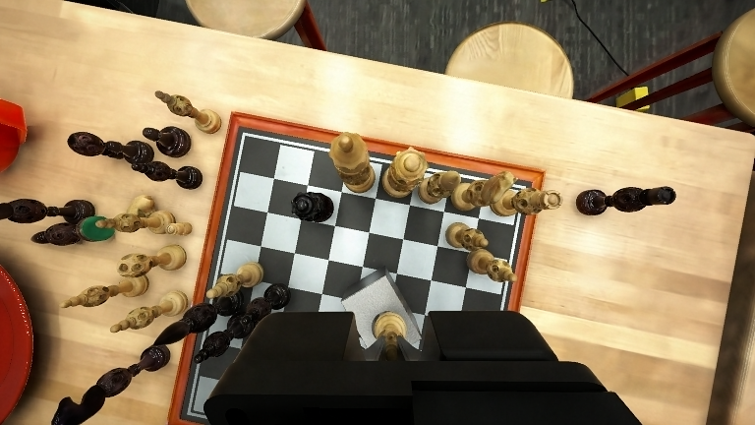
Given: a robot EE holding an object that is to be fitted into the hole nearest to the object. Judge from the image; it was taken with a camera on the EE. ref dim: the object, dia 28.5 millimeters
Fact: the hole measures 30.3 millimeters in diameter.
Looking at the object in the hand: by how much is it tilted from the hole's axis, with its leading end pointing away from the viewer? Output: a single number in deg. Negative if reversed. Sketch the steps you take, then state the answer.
If it were straight, the object would be seen about 26° from end-on
It's seen about 13° from end-on
Its back end leans 26 - 13 = 13° toward the viewer, so its leading end points away from the viewer
=> 13
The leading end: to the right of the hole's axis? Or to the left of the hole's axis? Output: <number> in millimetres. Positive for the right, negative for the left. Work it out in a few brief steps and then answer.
Leading end at [390, 329], hole at [387, 327]
Gap along the axis ≈ 11.9 mm
Pushed straight in, it lands at [389, 323]
Its miss has a component of 2.6 px to the right
Scale that way ≈ 1.07 px/mm
Offset = 2.6 / 1.07 = 2.4 mm
=> 2.4
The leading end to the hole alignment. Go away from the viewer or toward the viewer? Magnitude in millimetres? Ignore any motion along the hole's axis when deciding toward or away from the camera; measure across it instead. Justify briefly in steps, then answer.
Leading end at [390, 329], hole at [387, 327]
Gap along the axis ≈ 11.9 mm
Pushed straight in, it lands at [389, 323]
Its miss has a component of 4.4 px toward the viewer
Scale that way ≈ 1.08 px/mm
Offset = 4.4 / 1.08 = 4.1 mm
=> away, 4.1 mm
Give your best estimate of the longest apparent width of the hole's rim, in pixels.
33 px
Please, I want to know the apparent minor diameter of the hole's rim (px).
32 px
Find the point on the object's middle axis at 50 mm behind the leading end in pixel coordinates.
[391, 347]
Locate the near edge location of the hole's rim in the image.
[386, 311]
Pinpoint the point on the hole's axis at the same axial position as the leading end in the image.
[387, 334]
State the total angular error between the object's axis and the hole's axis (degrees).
13°
